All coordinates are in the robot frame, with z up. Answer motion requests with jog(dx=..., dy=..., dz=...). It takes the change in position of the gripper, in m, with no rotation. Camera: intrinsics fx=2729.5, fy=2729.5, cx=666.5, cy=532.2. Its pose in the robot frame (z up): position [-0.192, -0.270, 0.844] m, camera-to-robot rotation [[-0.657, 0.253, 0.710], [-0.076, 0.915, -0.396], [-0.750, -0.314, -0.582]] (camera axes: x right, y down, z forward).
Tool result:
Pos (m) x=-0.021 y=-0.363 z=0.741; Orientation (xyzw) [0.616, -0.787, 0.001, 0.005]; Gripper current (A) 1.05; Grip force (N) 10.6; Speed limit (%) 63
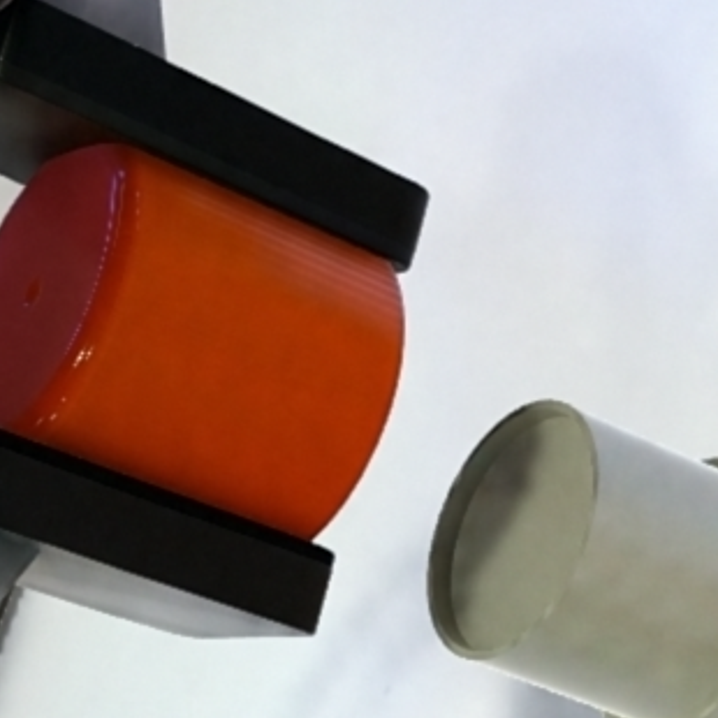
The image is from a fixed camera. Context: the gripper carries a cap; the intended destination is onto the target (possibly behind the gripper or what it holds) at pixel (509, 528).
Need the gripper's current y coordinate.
-0.363 m
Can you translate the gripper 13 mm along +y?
jog(dx=0.000, dy=0.013, dz=0.000)
